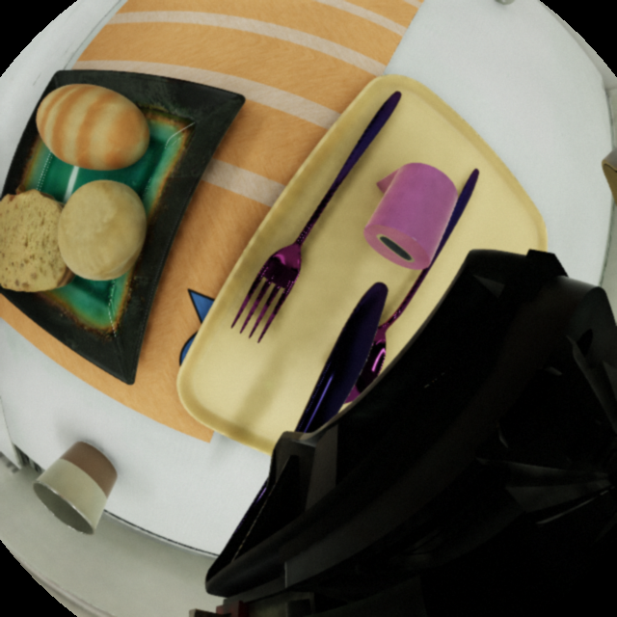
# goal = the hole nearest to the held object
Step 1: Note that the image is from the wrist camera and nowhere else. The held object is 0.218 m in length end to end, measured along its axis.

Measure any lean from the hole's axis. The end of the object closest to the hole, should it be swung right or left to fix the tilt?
It should be swung right.
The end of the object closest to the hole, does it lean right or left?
It leans left.
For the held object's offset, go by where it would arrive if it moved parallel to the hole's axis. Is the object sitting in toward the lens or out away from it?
out
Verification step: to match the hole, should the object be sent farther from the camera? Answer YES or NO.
NO
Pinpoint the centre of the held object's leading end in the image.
(383, 282)
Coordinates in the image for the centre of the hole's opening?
(396, 248)
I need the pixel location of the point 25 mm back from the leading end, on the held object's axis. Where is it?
(361, 330)
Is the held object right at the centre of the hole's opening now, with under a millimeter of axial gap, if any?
No
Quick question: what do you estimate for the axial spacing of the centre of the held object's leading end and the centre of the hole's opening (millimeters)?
18
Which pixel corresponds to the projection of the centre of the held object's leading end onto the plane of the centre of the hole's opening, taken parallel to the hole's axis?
(399, 252)
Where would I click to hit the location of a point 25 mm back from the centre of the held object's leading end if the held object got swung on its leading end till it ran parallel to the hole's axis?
(357, 328)
